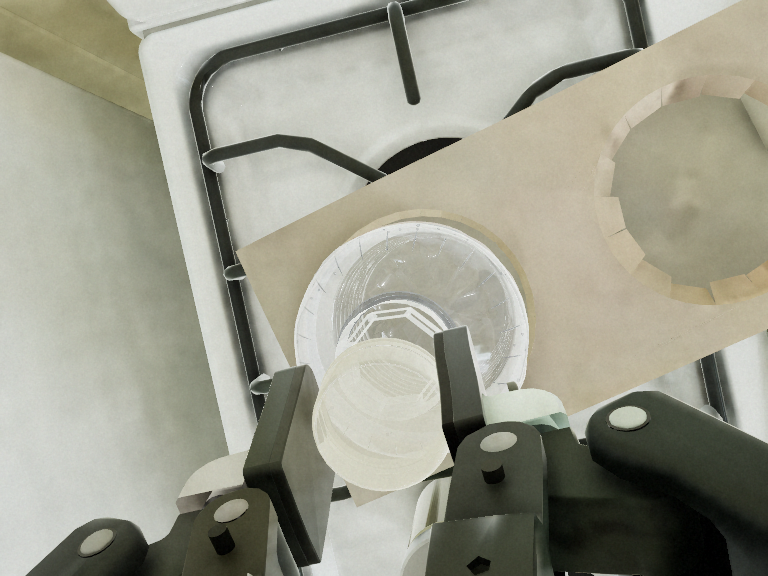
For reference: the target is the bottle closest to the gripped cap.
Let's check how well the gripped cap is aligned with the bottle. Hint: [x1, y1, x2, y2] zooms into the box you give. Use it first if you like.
[220, 230, 510, 520]
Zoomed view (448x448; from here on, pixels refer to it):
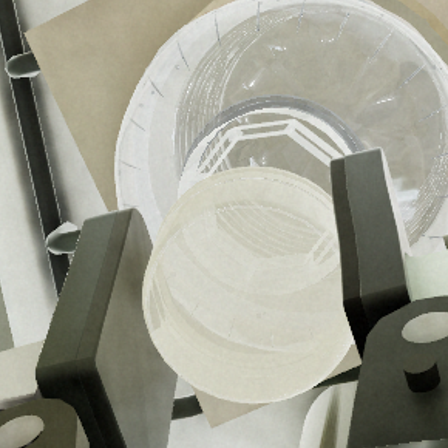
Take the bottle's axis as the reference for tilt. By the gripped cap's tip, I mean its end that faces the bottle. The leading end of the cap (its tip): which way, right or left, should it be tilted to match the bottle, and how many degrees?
Right, 2.8°
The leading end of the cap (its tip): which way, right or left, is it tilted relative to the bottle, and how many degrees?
Left, 2.8°
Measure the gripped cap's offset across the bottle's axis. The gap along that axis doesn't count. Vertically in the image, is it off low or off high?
Low
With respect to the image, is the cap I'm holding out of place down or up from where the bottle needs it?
down
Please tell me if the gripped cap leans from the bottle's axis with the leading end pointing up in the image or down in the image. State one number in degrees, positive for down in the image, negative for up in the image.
-10.2
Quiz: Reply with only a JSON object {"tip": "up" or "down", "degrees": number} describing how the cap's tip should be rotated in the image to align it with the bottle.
{"tip": "down", "degrees": 10.2}
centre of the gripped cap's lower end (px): [256, 266]
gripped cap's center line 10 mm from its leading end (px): [251, 295]
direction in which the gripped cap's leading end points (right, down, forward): [0.06, -0.21, 0.98]
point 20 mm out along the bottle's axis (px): [251, 225]
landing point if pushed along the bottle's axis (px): [260, 261]
